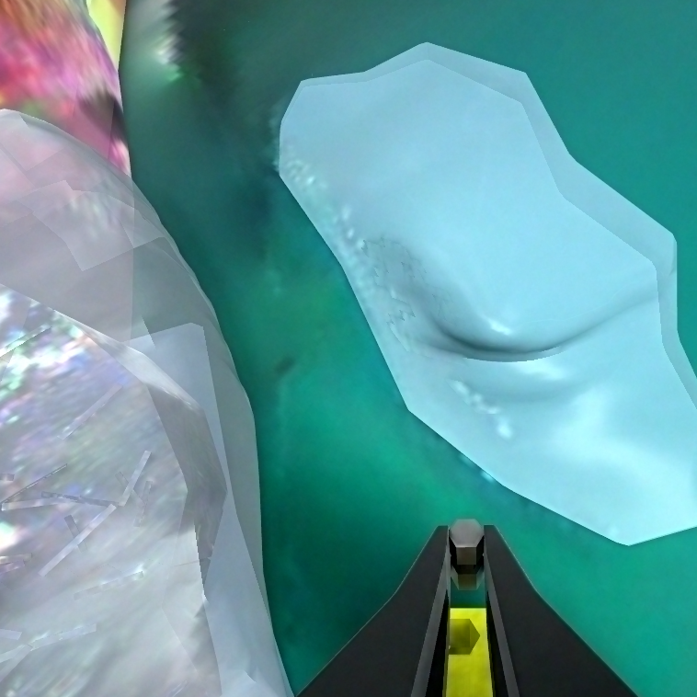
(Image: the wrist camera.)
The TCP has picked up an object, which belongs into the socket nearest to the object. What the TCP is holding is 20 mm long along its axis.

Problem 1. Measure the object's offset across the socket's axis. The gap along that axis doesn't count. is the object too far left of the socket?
no
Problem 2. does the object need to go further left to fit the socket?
yes
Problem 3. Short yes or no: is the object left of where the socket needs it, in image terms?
No
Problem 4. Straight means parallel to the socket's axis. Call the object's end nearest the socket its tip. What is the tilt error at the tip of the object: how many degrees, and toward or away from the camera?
15° away from the camera
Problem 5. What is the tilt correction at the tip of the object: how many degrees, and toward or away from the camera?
15° toward the camera
